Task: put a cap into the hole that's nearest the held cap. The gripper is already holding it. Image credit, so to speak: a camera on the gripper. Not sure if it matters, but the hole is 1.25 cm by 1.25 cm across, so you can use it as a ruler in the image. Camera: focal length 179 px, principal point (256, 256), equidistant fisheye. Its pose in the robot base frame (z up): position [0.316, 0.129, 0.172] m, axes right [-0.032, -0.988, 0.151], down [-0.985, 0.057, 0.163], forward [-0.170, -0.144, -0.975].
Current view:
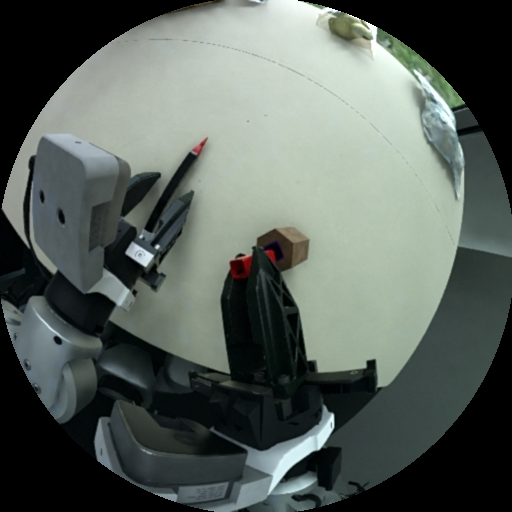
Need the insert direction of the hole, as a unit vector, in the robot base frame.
[0.00, -0.68, -0.73]

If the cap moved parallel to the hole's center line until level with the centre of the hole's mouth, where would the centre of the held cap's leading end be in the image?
(274, 255)

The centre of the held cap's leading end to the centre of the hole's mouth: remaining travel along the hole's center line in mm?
7.2 mm

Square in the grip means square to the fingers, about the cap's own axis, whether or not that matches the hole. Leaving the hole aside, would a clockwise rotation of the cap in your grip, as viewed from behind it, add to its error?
Yes

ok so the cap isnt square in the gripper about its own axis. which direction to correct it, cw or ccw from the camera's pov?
ccw

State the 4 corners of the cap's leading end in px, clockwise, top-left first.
(261, 251), (274, 249), (276, 263), (264, 265)

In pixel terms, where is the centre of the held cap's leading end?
(269, 257)

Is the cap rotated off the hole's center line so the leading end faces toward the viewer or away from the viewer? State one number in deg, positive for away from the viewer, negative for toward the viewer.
0

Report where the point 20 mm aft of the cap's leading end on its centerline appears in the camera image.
(253, 263)

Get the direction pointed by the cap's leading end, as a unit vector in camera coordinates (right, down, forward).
[0.55, -0.17, 0.81]

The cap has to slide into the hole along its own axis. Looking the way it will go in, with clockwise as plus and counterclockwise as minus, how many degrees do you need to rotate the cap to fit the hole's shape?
-13°

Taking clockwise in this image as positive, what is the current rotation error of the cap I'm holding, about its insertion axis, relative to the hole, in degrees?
+13°

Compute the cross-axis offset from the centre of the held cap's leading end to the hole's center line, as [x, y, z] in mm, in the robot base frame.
[2.6, 0.4, -0.4]

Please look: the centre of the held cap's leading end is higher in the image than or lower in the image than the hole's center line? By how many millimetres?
2.6 mm lower

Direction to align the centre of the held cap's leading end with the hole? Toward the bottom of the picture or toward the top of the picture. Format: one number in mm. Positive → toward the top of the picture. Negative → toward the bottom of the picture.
+2.6
